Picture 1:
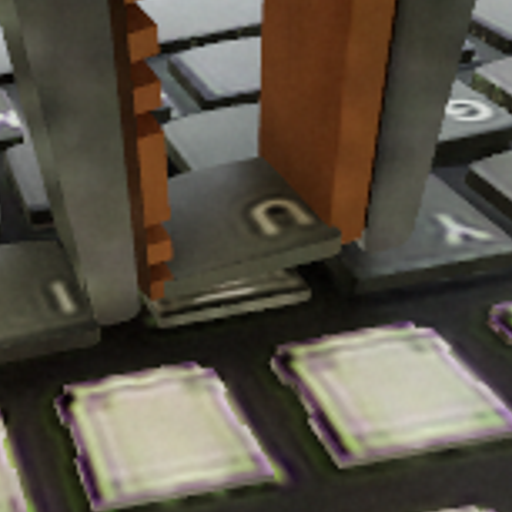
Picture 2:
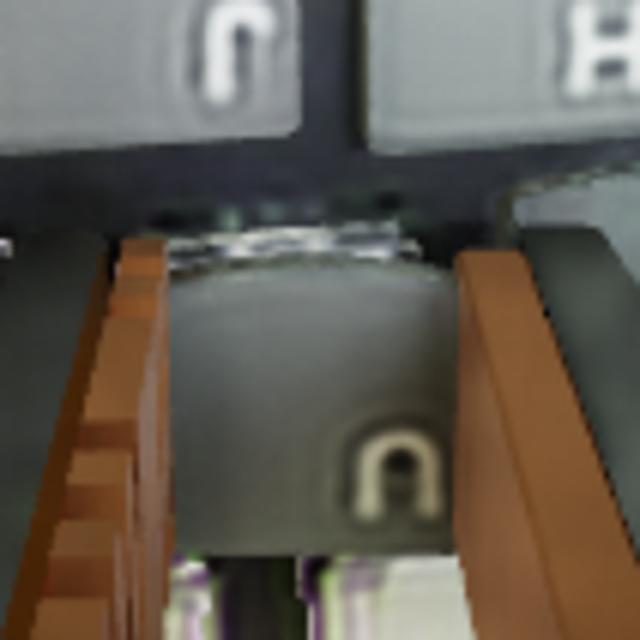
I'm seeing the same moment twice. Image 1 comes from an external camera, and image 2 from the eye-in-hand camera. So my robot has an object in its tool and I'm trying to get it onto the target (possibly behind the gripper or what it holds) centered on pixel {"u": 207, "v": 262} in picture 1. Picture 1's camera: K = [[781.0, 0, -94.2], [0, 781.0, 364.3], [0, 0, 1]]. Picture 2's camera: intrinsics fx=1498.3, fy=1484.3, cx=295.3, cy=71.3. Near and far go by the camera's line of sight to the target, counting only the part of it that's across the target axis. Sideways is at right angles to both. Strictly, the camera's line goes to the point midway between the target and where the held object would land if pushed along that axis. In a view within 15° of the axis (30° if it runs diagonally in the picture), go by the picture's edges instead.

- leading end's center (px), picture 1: (219, 229)
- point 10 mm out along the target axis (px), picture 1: (220, 170)
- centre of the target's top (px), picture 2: (288, 359)
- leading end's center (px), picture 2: (312, 397)
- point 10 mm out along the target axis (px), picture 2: (319, 470)
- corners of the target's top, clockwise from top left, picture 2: (143, 251), (422, 228), (421, 458), (157, 485)
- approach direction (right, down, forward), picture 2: [-0.14, -0.31, 0.94]
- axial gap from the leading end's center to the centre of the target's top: 3.7 mm
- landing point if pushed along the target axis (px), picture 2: (300, 359)
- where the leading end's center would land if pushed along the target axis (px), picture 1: (214, 261)
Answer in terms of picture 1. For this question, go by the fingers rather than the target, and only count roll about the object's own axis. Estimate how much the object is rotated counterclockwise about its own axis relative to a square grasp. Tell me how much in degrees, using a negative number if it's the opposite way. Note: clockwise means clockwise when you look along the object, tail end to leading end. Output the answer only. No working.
-1
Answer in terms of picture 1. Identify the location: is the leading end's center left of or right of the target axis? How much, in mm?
0.6 mm right
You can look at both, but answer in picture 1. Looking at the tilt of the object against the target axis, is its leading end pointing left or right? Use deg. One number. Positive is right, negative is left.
7
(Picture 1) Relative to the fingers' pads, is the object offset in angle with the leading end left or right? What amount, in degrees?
Unclear from this view: somewhere between 11 degrees left and 23 degrees right. A closer look or another angle would help.
